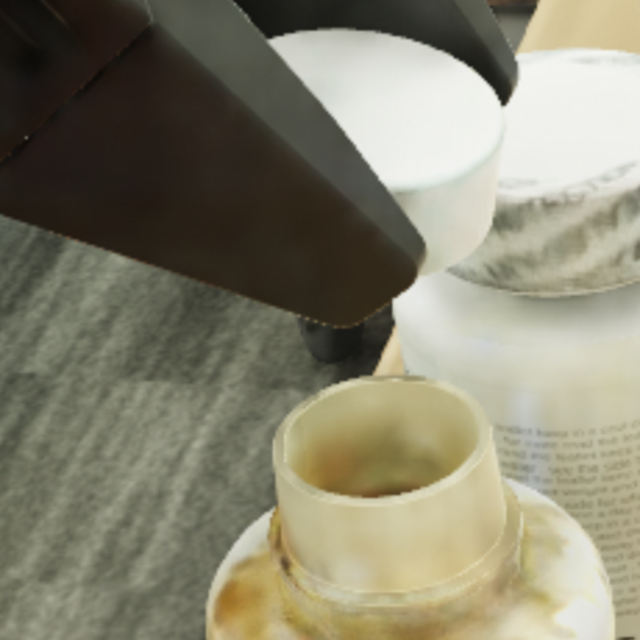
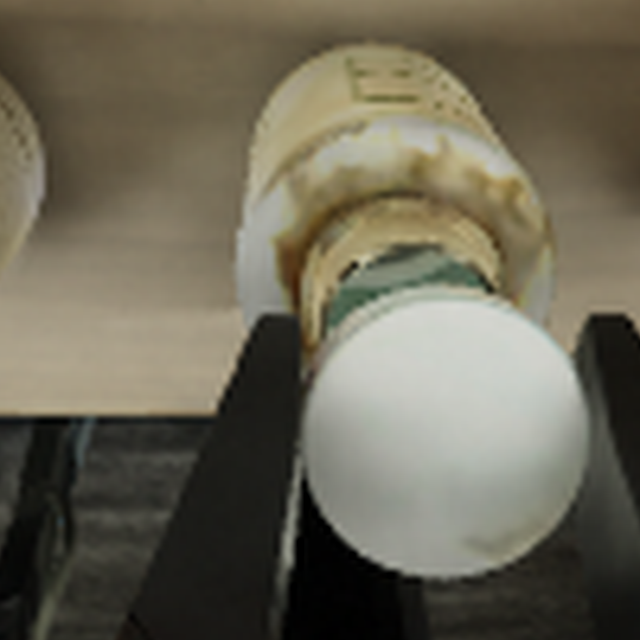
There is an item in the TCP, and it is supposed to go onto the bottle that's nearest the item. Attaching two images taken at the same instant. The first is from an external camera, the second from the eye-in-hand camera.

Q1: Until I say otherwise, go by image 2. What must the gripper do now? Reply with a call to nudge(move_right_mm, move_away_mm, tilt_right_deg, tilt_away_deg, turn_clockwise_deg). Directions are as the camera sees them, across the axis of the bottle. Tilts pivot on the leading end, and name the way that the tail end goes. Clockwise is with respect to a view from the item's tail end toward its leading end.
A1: nudge(-0.3, -0.1, -3, 14, 0)
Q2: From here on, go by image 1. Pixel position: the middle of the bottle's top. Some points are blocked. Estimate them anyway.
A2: [380, 436]
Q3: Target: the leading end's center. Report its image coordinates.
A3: [345, 198]
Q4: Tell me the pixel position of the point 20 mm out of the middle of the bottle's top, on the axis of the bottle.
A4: [356, 267]
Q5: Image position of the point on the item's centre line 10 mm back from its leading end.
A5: [358, 108]
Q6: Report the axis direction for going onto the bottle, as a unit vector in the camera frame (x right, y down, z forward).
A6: [0.19, 0.83, 0.53]
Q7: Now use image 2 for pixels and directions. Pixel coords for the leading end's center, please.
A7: [436, 423]
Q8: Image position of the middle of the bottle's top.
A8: [410, 330]
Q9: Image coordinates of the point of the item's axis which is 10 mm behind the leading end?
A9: [446, 439]
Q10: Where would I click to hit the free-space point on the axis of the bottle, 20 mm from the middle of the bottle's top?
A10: [425, 393]
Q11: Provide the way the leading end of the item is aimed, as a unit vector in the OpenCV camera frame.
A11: [-0.06, 0.15, 0.99]
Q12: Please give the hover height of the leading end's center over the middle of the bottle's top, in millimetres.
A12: 28 mm
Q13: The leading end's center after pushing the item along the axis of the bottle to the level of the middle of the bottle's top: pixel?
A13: [413, 330]
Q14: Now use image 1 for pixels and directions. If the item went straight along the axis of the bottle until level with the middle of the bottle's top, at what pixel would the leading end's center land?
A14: [379, 438]
